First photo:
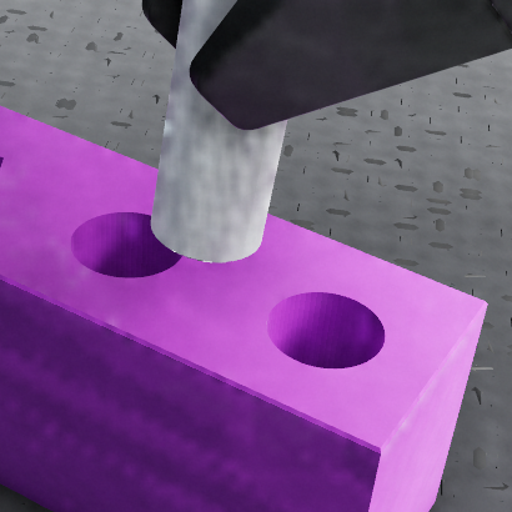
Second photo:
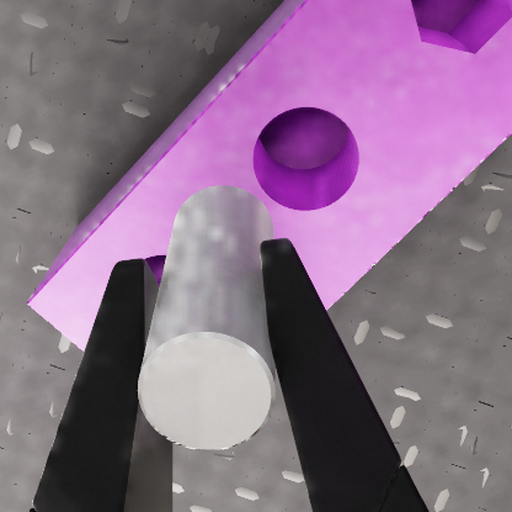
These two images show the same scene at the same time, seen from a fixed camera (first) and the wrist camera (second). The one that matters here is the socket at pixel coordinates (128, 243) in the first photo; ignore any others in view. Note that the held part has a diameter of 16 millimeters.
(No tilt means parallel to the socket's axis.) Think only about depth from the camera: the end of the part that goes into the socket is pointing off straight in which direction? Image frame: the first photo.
Toward the camera
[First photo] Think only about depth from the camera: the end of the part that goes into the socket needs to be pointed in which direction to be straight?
Away from the camera
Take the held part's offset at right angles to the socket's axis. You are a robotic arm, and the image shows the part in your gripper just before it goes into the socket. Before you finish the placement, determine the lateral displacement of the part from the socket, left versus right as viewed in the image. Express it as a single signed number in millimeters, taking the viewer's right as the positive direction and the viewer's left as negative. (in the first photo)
+11.5 mm
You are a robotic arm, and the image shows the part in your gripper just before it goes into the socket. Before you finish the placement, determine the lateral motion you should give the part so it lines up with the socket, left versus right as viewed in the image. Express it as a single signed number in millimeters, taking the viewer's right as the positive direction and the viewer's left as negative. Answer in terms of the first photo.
-11.5 mm
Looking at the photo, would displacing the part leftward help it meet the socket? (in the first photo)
Yes
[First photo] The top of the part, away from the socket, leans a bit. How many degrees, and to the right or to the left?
5° to the right
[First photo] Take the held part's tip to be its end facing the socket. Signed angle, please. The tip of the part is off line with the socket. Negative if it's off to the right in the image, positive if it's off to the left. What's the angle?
5°
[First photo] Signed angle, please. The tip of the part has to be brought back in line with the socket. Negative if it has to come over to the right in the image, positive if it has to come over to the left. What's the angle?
-5°
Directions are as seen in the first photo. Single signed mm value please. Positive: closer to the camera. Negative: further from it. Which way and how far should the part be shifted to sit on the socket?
-11.2
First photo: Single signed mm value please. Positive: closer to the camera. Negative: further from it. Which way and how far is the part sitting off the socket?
11.2
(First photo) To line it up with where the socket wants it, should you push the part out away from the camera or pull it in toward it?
Push out
